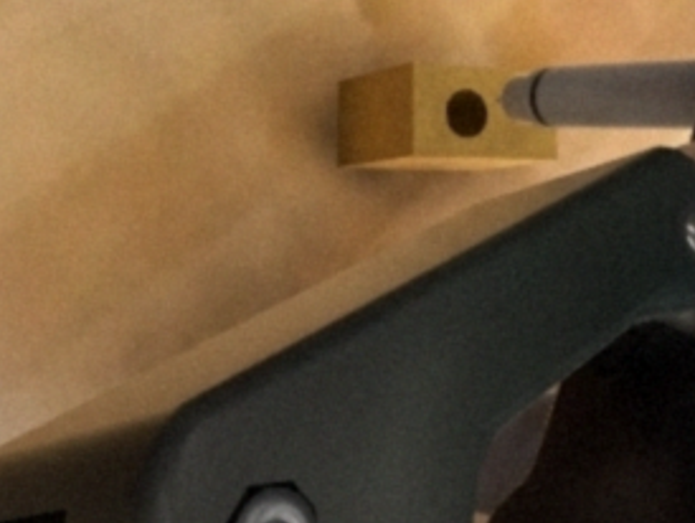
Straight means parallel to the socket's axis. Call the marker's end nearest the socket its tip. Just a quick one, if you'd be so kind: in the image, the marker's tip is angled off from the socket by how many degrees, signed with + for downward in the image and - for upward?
-5°
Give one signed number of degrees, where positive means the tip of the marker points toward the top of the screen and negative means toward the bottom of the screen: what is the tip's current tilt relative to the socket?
5
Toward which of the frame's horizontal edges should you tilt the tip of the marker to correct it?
Toward the bottom edge
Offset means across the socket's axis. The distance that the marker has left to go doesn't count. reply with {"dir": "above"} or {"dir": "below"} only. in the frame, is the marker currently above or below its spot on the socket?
{"dir": "above"}
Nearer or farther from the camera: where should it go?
farther
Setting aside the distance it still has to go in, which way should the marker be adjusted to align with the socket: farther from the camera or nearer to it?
Farther
